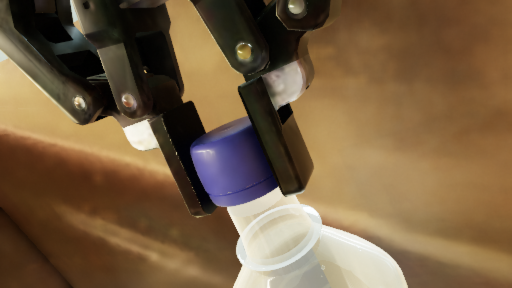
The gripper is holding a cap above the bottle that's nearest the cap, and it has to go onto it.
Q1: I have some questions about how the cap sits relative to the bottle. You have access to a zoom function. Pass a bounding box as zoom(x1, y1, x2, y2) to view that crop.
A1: zoom(190, 100, 320, 230)
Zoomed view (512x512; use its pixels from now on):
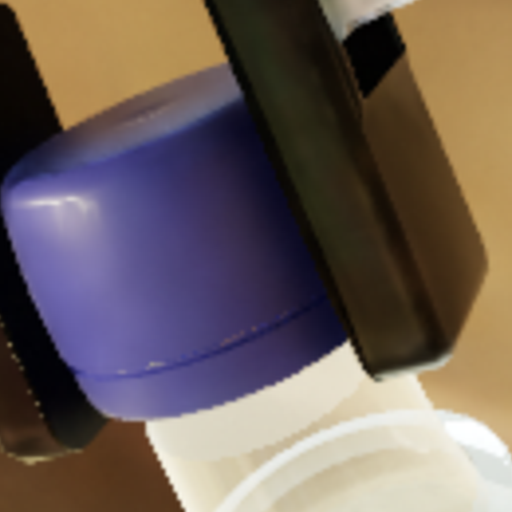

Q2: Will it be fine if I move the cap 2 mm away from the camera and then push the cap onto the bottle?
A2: Not yet. That move goes the wrong way. Swing the cap's top 4 deg left and 9 deg towards the camera, pivoting on its leading end. Shift the cap 2 mm towards the camera. Then guide it straight on.
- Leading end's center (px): (244, 338)
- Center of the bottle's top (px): (263, 372)
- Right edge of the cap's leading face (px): (394, 270)
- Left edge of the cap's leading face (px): (92, 406)
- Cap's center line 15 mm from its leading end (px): (178, 185)
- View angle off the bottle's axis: 61 deg
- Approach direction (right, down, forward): [0.41, 0.83, 0.37]
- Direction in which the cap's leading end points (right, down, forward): [0.38, 0.90, 0.22]
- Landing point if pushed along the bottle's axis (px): (258, 364)
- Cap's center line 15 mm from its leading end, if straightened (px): (171, 197)
